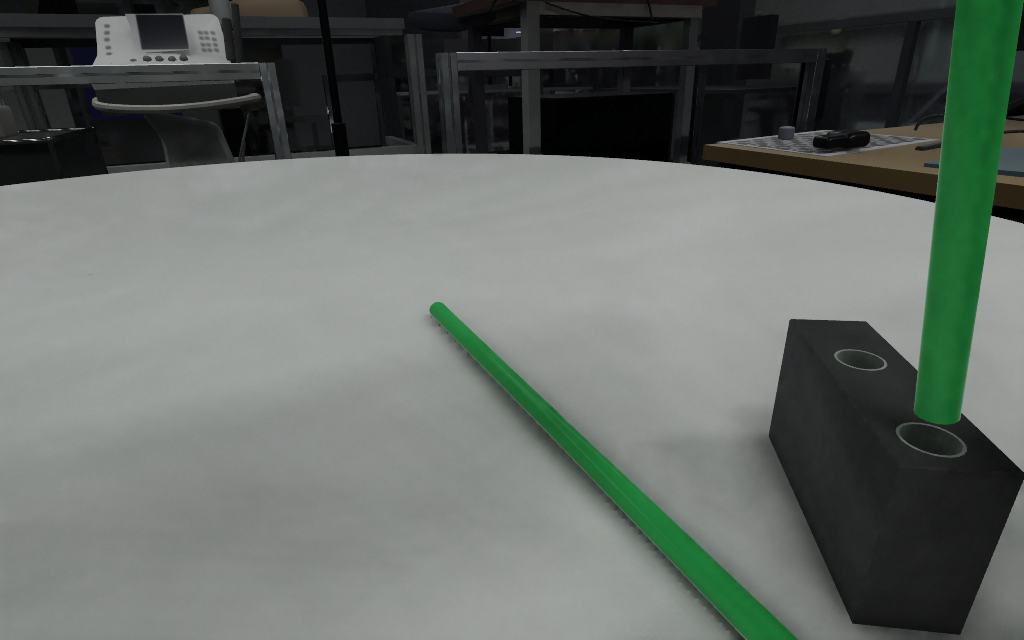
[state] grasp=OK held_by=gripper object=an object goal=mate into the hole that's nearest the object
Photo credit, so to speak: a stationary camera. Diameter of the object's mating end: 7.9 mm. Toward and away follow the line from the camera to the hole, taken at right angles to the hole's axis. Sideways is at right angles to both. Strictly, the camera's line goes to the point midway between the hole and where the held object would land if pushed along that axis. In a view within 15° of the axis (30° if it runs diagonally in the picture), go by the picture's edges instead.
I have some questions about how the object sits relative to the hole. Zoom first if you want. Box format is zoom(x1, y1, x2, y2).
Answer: zoom(784, 290, 1024, 530)
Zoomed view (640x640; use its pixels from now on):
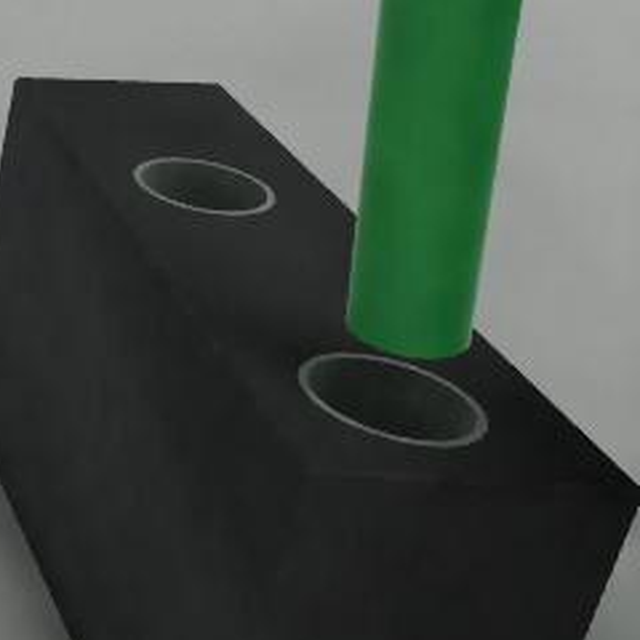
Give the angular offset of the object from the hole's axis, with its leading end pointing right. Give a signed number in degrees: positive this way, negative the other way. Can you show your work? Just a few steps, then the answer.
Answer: Leading end at (407, 329)
20 mm back along its center line: (439, 85)
If it were straight, that would be at (483, 86)
The difference has a component of 42.6 px left
At about 17.9 px/mm, that's 42.6 / 17.9 = 2.4 mm
Its upper end leans asin(2.4 / 20) = 7° that way, so its leading end points right
So: +7
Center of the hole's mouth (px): (391, 397)
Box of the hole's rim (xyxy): [307, 357, 477, 441]
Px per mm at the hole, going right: 16.4
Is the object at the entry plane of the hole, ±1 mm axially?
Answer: No
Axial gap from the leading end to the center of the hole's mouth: 6.0 mm
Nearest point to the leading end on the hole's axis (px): (412, 330)
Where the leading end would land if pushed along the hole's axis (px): (385, 396)
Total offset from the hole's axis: 0.3 mm
